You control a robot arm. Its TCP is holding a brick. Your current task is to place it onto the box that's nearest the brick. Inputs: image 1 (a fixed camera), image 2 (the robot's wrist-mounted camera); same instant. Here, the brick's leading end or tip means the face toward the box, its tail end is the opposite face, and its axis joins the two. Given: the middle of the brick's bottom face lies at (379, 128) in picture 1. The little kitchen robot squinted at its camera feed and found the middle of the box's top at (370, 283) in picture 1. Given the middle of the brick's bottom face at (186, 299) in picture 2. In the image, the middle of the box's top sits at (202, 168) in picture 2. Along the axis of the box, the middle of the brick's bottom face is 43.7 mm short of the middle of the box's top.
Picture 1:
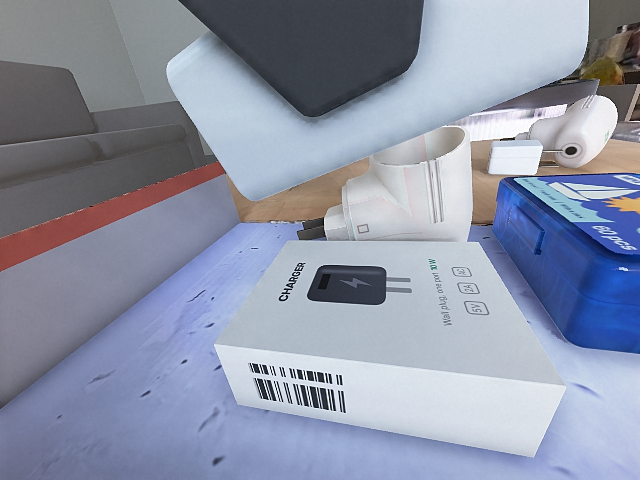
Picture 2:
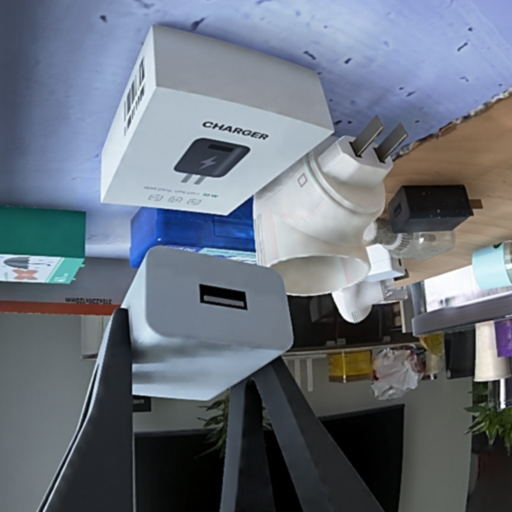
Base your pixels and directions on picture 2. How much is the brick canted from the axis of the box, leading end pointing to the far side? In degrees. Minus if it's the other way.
+19.7

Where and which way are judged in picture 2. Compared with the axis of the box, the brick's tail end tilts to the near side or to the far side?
near side

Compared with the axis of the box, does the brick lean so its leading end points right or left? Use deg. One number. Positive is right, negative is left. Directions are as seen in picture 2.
-0.4

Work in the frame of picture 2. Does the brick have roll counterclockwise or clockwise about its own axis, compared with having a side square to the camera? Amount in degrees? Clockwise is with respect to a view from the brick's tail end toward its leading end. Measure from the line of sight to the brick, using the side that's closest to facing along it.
21.9° clockwise

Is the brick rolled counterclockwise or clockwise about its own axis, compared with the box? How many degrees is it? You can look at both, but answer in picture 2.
0.5° counterclockwise
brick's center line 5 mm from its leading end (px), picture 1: (371, 103)
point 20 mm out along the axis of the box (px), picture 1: (368, 222)
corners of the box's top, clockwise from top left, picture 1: (287, 239), (479, 241), (571, 389), (211, 345)
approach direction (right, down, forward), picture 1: [0.11, 0.89, 0.45]
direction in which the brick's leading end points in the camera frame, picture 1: [0.43, 0.78, 0.46]
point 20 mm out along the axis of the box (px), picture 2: (206, 224)
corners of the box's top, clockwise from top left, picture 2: (154, 85), (336, 131), (227, 215), (99, 203)
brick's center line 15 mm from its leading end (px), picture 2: (188, 344)
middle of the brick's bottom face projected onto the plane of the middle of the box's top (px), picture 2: (180, 170)
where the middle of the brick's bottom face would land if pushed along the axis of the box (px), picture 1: (381, 298)
